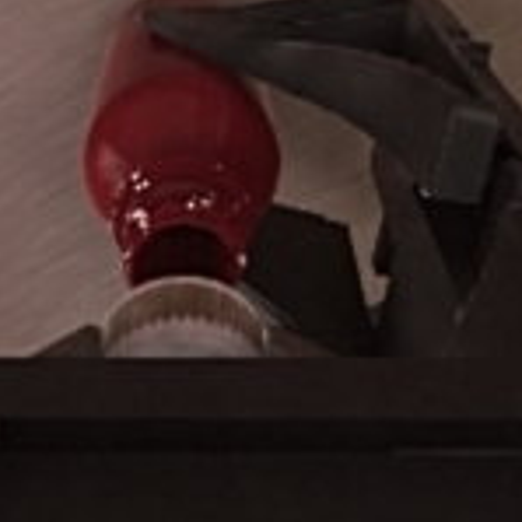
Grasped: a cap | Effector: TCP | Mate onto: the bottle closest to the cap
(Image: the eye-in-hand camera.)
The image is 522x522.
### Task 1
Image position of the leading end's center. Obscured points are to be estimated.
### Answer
(181, 344)
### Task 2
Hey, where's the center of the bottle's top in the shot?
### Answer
(183, 269)
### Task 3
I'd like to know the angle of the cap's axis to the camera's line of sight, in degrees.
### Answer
42.6°
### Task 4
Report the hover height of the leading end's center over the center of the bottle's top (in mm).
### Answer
27.9 mm
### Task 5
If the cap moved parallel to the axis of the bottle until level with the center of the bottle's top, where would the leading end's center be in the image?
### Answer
(180, 257)
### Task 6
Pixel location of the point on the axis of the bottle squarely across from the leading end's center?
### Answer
(185, 357)
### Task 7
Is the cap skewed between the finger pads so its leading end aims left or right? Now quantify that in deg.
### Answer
Hard to tell from this view: probably between 52.0° left and 6.0° right. I'd look again from closer, or from another side.
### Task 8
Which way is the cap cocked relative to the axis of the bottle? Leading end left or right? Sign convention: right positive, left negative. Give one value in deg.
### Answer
-0.5
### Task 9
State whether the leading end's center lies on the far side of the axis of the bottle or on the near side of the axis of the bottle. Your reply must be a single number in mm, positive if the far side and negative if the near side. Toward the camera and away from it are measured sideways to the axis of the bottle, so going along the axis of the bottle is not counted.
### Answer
-2.7
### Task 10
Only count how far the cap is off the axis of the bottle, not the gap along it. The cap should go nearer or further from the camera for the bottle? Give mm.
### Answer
Further, 2.7 mm.
